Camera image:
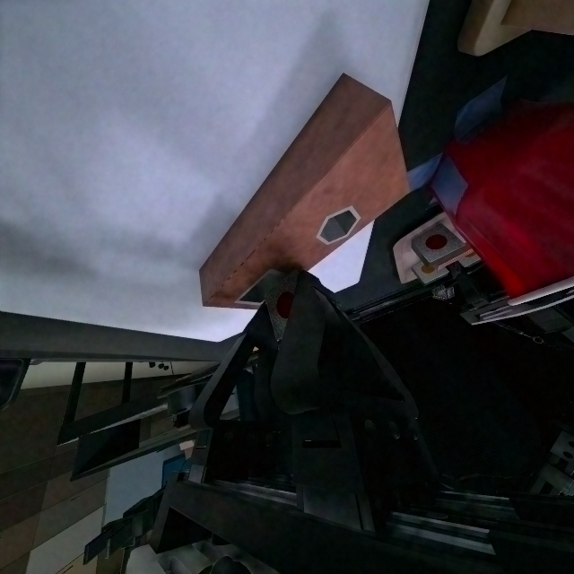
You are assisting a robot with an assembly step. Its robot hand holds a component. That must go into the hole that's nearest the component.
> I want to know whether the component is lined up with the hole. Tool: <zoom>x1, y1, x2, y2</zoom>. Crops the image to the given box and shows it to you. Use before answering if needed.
<zoom>200, 220, 370, 390</zoom>
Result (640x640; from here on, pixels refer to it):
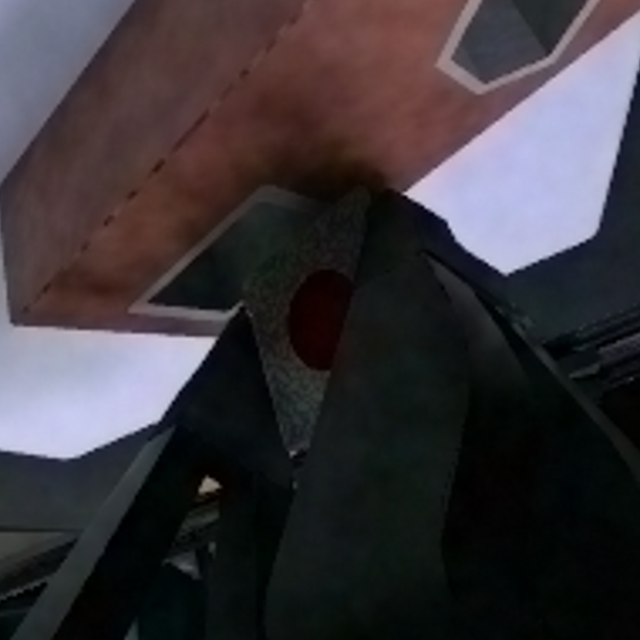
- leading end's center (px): (328, 240)
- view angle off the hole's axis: 62°
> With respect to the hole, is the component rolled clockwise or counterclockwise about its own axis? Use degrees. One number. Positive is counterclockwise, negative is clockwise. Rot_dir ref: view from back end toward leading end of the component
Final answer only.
0
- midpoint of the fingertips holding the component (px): (315, 266)
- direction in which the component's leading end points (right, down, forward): [-0.33, -0.84, 0.42]
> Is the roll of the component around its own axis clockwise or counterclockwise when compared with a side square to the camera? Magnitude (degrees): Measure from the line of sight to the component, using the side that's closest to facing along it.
33° counterclockwise
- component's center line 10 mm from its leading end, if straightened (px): (344, 281)
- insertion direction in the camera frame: [-0.31, -0.84, 0.45]
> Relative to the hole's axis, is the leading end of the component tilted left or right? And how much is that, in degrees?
1° left
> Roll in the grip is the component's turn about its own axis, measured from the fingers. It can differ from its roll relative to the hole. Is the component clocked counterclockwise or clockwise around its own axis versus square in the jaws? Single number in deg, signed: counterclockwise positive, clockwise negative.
-3
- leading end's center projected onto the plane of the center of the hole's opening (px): (325, 231)
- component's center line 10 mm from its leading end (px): (345, 282)
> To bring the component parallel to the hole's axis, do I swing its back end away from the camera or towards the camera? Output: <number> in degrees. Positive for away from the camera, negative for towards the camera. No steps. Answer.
-2
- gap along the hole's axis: 2.2 mm
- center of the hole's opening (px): (241, 263)
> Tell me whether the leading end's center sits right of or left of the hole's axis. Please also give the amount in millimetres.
18.8 mm right
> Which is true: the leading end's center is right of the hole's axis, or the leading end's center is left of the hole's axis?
right
